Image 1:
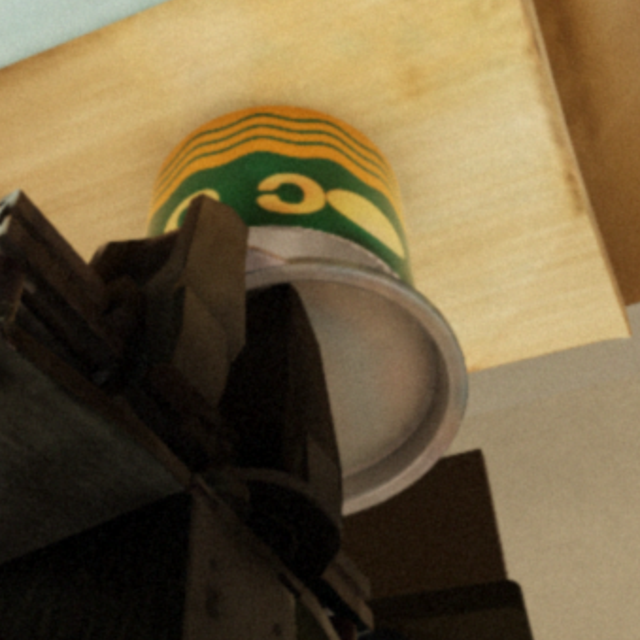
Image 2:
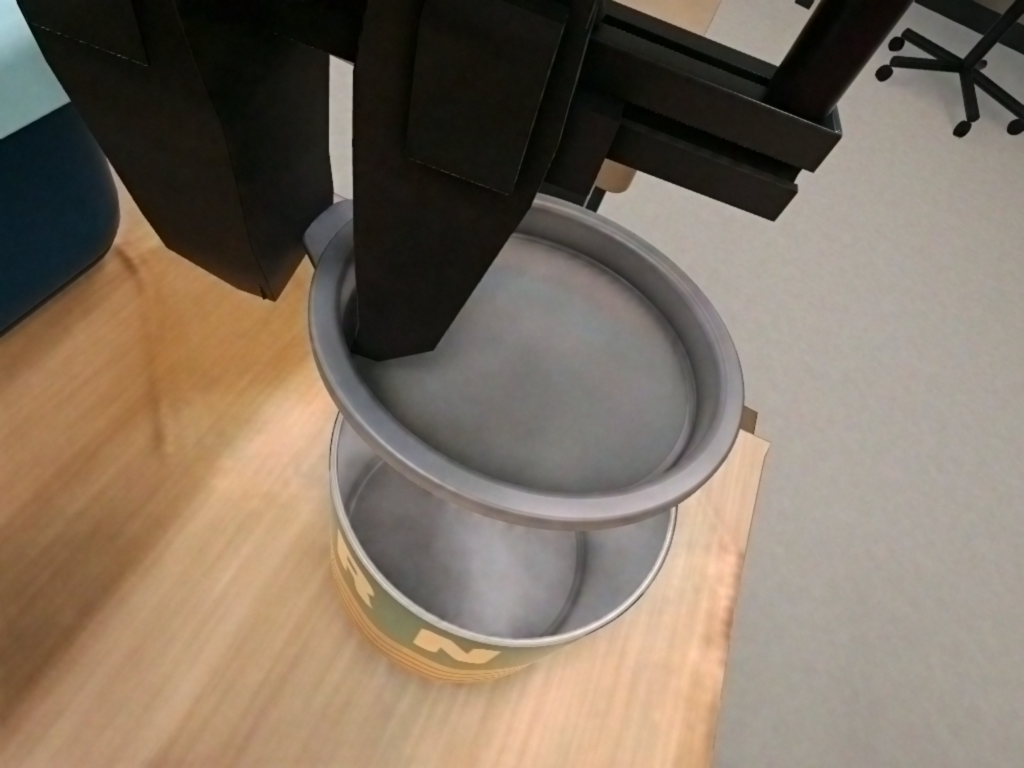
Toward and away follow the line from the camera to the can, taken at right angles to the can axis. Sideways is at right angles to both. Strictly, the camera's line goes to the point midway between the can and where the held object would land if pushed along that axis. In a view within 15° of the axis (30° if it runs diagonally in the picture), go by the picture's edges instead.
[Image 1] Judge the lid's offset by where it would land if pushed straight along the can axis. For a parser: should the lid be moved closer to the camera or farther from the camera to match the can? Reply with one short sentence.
It should be moved farther from the camera.
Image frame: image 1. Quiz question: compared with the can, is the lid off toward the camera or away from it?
Toward it
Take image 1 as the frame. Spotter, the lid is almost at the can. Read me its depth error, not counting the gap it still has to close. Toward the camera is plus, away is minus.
+8.2 mm
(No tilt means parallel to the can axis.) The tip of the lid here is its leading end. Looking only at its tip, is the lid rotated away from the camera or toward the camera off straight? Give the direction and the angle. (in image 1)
Away from the camera, 3.8°
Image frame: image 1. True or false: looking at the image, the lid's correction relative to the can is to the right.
False
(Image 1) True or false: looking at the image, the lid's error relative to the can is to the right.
True
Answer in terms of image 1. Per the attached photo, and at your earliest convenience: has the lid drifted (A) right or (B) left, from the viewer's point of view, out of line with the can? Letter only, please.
A
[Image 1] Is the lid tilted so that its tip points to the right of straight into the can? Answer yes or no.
no
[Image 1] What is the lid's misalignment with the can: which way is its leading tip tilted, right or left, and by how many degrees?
Left, 5.0 degrees
